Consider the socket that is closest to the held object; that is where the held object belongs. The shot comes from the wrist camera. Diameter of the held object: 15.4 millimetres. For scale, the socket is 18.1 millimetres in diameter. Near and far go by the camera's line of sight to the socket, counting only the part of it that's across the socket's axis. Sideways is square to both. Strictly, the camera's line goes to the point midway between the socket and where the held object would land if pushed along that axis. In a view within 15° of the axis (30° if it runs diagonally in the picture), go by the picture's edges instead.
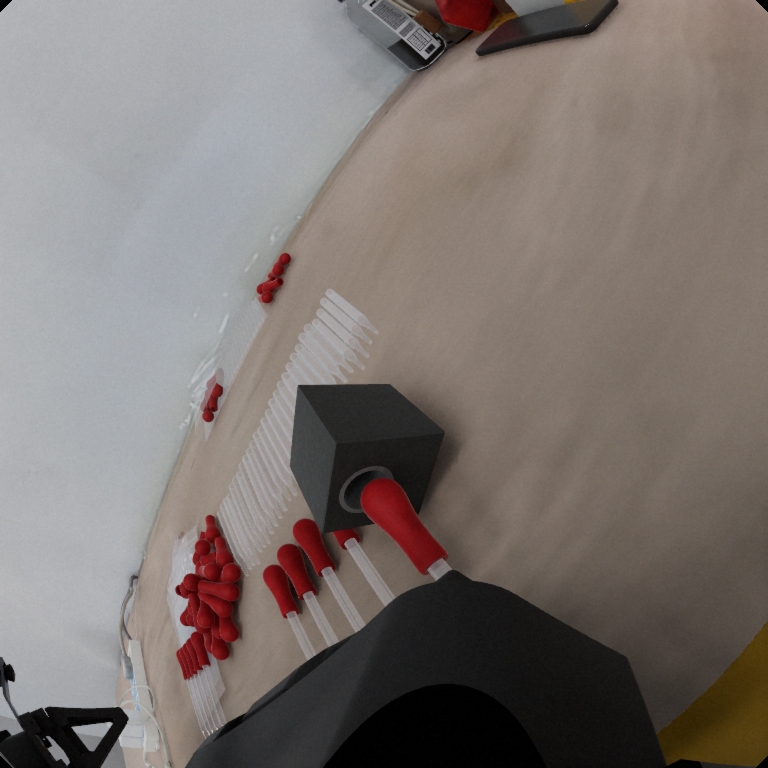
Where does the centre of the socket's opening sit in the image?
(367, 490)

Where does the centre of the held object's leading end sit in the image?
(371, 484)

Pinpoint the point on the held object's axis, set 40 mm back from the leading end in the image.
(440, 570)

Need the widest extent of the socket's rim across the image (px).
50 px

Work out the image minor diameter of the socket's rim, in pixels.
33 px

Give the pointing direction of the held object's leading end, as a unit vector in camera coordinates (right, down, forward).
[-0.54, -0.52, 0.66]

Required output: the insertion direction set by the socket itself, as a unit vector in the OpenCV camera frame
[-0.46, -0.40, 0.79]

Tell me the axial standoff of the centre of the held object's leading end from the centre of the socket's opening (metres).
0.0014 m

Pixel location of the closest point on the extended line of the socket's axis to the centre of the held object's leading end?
(368, 492)

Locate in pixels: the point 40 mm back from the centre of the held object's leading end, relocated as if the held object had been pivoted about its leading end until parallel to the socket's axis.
(432, 565)

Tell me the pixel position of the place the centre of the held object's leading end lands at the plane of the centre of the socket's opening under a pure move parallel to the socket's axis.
(369, 482)

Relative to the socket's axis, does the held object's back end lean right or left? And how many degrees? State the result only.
Right, 2°

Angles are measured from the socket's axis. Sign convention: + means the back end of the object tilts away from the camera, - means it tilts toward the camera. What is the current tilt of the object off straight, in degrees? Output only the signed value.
+11

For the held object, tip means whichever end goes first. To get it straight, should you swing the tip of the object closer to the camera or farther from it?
farther

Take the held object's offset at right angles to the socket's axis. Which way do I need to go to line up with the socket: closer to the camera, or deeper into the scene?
Deeper into the scene.

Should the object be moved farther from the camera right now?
Yes

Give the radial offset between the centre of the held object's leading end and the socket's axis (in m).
0.0038 m
